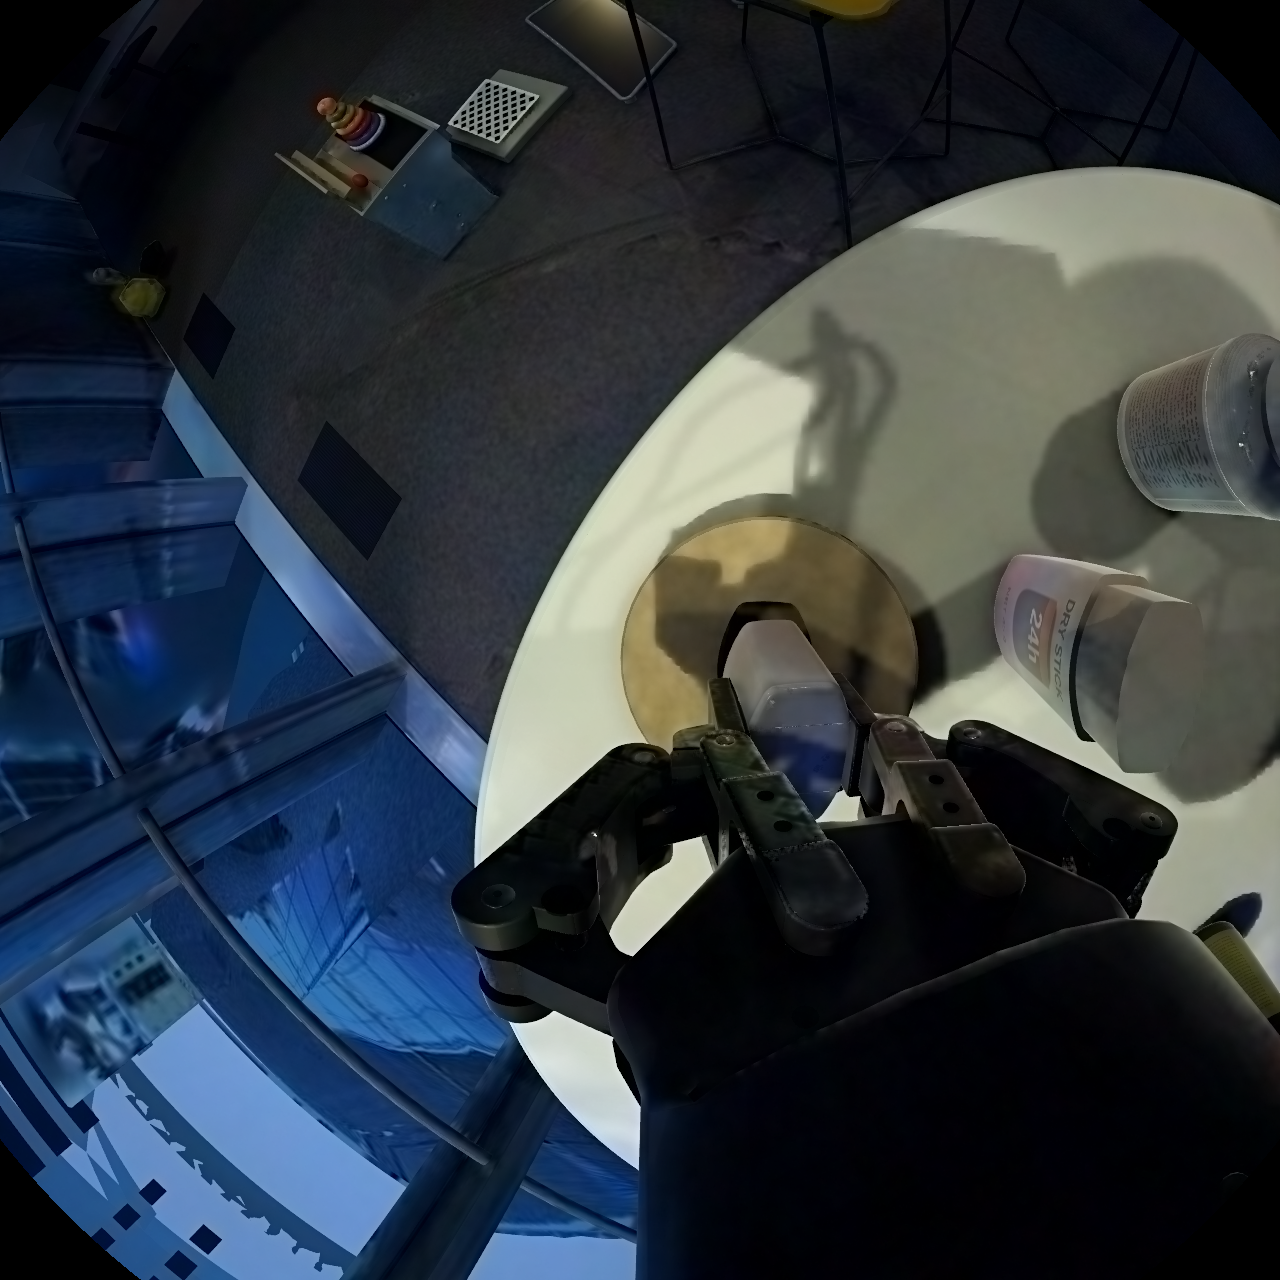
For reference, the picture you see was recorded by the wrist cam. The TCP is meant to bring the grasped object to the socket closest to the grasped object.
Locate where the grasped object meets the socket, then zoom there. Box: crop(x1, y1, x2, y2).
crop(630, 550, 870, 790)
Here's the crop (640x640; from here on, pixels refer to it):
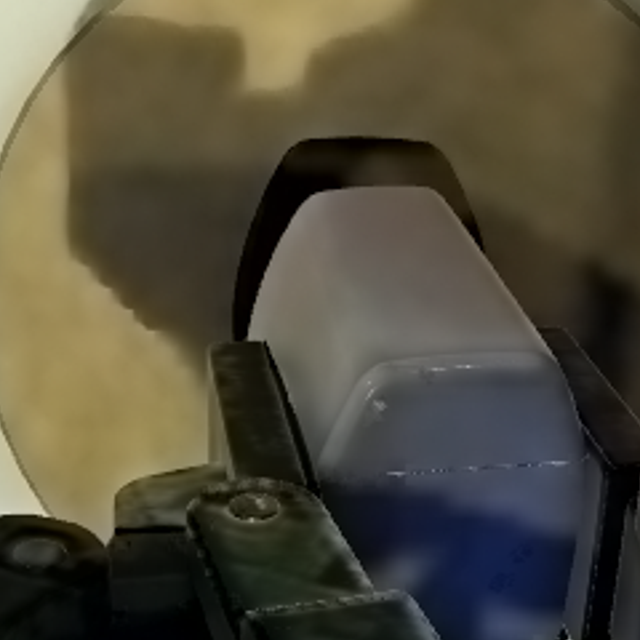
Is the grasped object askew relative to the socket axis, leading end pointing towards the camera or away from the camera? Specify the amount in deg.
towards, 7°
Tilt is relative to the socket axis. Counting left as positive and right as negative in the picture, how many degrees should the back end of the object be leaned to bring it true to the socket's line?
19°
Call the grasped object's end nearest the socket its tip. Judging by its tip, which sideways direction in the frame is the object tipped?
Left
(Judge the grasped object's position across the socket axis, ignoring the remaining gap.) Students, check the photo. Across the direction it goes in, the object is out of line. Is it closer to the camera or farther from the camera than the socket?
Farther
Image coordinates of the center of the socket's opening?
(362, 327)
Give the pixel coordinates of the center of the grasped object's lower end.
(364, 360)
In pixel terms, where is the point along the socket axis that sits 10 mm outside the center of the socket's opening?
(354, 351)
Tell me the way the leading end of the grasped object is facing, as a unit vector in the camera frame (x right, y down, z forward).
[0.01, -0.41, 0.91]
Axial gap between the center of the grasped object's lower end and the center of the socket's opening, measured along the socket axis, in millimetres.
10 mm
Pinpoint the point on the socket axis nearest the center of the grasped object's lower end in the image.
(354, 351)
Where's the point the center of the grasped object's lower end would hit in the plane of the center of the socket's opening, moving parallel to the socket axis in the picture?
(371, 336)
